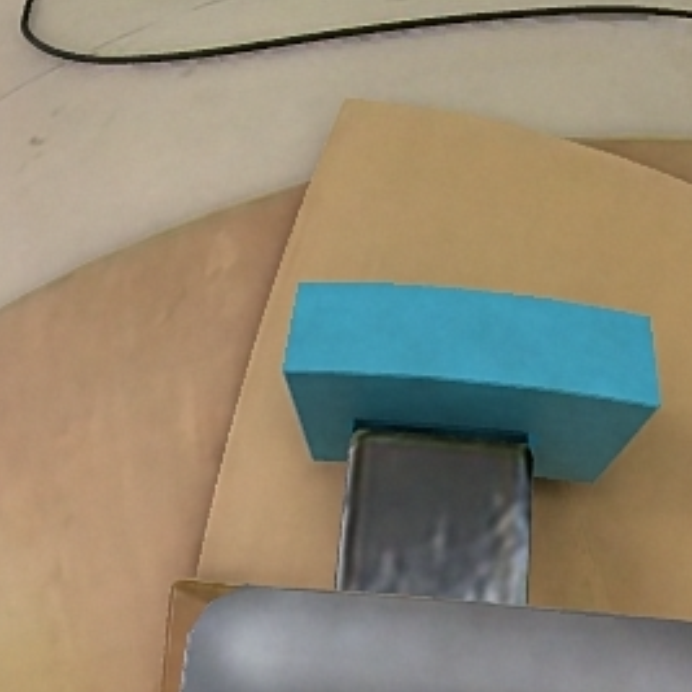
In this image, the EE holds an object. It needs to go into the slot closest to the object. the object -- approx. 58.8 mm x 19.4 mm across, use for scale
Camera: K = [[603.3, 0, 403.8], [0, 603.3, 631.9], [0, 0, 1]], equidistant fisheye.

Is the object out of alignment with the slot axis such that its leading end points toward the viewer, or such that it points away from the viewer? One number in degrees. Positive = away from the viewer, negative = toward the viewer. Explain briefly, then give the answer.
If it were straight, the object would be seen about 65° from end-on
It's seen about 68° from end-on
Its rear end leans 68 - 65 = 3° away from the viewer, so its leading end points toward the viewer
Answer: -3
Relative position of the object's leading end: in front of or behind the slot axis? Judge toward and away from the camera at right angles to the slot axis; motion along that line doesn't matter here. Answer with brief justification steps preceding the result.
Leading end at (441, 443), slot at (442, 439)
Gap along the axis ≈ 3.4 mm
Pushed straight in, it lands at (442, 434)
Its miss has a component of 5.0 px toward the viewer
Scale that way ≈ 1.29 px/mm
Offset = 5.0 / 1.29 = 3.9 mm
Answer: In front
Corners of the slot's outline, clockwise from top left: (346, 418), (542, 433), (527, 461), (351, 448)
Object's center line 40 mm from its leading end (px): (433, 561)
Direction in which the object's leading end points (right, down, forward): [0.08, -0.99, 0.07]
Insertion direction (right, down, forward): [0.07, -0.99, 0.13]
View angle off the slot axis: 64°
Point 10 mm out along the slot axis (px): (441, 466)
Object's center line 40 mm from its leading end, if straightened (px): (435, 560)
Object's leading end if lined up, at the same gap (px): (442, 448)
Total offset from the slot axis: 3.9 mm
